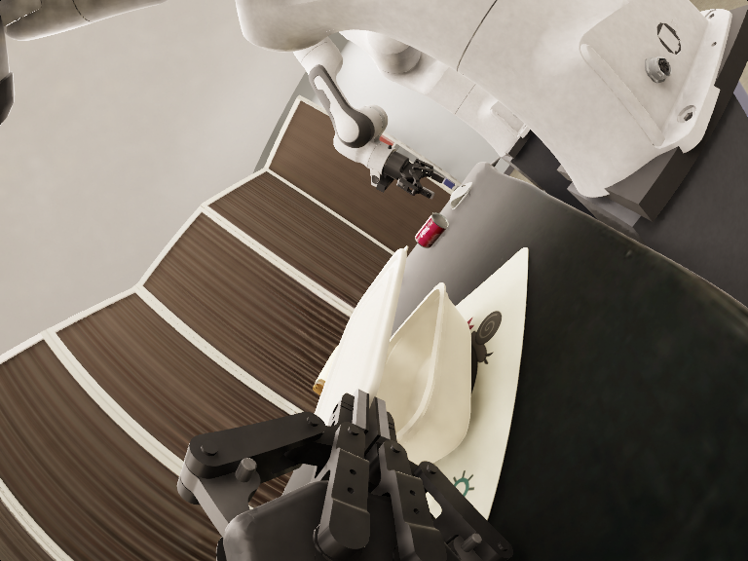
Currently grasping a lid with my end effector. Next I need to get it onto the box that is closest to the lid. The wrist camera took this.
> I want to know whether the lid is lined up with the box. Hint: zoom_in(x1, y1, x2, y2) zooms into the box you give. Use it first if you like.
zoom_in(240, 211, 590, 561)
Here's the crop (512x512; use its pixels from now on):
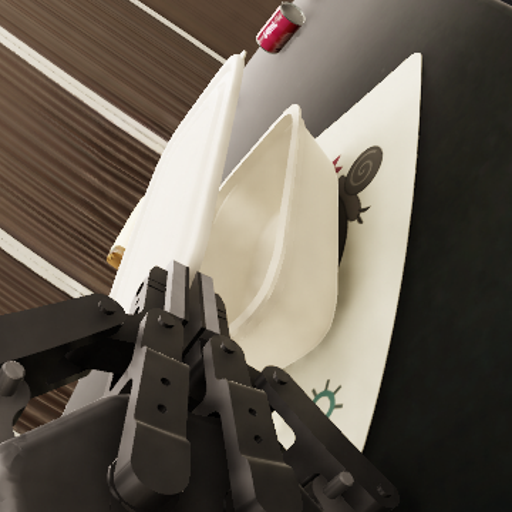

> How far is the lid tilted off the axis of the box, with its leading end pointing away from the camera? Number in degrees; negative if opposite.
5

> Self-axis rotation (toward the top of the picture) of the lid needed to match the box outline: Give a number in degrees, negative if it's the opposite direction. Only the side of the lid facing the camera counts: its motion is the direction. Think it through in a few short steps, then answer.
Across its leading end, its midline runs from [130, 353] to [206, 102]
Matched to the box, that would run from [142, 345] to [197, 115]
So it's rolled about 8° toward the bottom of the picture
Answer: 8

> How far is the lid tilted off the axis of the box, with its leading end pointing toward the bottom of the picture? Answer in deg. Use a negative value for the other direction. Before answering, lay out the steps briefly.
Leading end at [176, 202]
10 mm back along its center line: [161, 194]
If it were straight, that would be at [161, 193]
The difference has a component of 1.9 px toward the bottom of the picture
At about 1.76 px/mm, that's 1.9 / 1.76 = 1.1 mm
Its back end leans asin(1.1 / 10) = 6° that way, so its leading end points toward the top of the picture
Answer: -6
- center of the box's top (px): [228, 231]
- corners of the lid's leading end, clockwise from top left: [253, 39], [195, 314], [92, 375], [168, 152]
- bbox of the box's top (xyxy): [141, 105, 298, 384]
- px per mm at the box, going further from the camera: 0.4
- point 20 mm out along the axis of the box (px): [199, 213]
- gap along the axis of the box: 34.5 mm
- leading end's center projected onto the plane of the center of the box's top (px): [226, 234]
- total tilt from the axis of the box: 8 degrees
